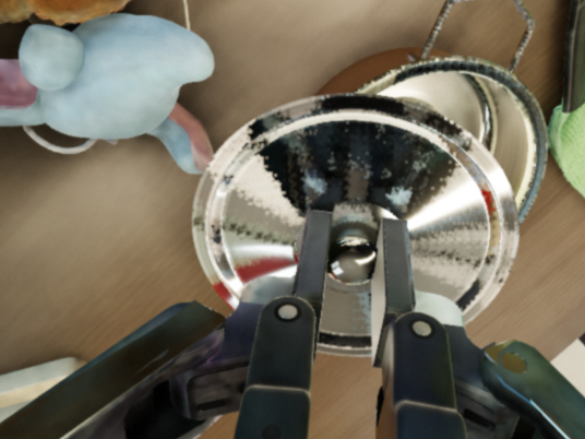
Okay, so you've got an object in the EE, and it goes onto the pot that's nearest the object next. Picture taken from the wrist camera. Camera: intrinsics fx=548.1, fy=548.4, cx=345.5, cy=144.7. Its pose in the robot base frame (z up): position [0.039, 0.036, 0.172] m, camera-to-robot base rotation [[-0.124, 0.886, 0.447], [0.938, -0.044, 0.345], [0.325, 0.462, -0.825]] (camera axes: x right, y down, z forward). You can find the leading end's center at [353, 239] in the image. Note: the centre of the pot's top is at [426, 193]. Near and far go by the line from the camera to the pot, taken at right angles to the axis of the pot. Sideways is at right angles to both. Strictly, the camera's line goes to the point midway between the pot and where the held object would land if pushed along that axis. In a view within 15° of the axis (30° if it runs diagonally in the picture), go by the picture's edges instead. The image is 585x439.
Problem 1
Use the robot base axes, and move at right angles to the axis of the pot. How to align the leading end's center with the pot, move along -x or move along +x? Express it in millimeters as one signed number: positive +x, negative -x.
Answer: -2.9
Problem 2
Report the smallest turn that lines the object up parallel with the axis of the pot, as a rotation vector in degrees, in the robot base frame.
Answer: [-22, -2, 0]
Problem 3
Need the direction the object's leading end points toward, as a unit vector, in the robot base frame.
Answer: [-0.03, 0.37, -0.93]
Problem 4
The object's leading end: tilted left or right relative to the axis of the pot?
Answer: right
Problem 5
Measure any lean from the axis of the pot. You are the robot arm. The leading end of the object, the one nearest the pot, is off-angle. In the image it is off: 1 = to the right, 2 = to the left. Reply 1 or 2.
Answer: 1
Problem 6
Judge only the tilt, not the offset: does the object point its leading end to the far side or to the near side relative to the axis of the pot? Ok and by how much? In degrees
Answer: 12° to the far side
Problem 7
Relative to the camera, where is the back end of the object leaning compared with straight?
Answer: Toward the camera
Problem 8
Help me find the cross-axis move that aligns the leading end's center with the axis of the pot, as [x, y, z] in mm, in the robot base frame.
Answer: [-2.9, 32.9, 0.0]
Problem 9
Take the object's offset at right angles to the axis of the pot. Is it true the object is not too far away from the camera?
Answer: Yes
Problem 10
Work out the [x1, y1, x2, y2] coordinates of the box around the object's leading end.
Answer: [197, 92, 514, 350]
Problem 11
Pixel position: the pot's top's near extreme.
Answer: [360, 87]
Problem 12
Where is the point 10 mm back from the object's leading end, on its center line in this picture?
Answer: [352, 260]
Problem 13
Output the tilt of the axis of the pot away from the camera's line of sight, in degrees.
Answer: 43
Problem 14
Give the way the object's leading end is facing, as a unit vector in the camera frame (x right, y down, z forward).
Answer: [0.05, -0.47, 0.88]
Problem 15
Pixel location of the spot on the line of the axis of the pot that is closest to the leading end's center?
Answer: [449, 221]
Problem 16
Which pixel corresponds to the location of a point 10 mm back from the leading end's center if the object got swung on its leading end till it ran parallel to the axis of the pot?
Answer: [365, 259]
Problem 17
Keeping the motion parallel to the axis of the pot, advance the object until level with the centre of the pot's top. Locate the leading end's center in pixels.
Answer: [336, 208]
